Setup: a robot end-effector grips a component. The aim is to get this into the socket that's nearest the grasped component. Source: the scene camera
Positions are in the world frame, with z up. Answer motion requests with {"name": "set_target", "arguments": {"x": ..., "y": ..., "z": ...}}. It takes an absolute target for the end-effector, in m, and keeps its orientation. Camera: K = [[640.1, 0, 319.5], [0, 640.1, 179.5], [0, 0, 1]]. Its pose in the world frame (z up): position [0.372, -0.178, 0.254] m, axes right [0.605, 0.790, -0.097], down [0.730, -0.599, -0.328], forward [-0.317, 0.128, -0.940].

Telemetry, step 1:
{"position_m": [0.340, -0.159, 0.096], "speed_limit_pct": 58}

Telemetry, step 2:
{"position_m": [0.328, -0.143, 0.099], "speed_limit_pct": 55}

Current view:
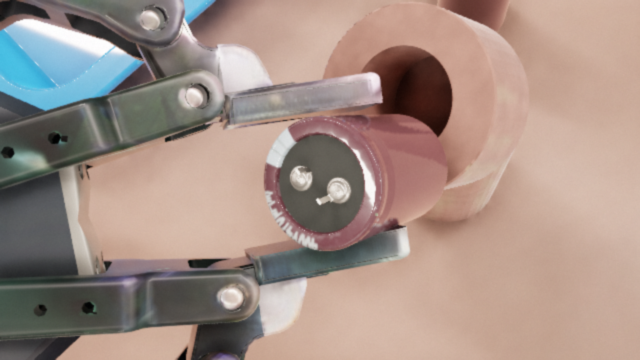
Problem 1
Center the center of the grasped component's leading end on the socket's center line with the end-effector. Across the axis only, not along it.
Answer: {"name": "set_target", "arguments": {"x": 0.312, "y": -0.133, "z": 0.106}}
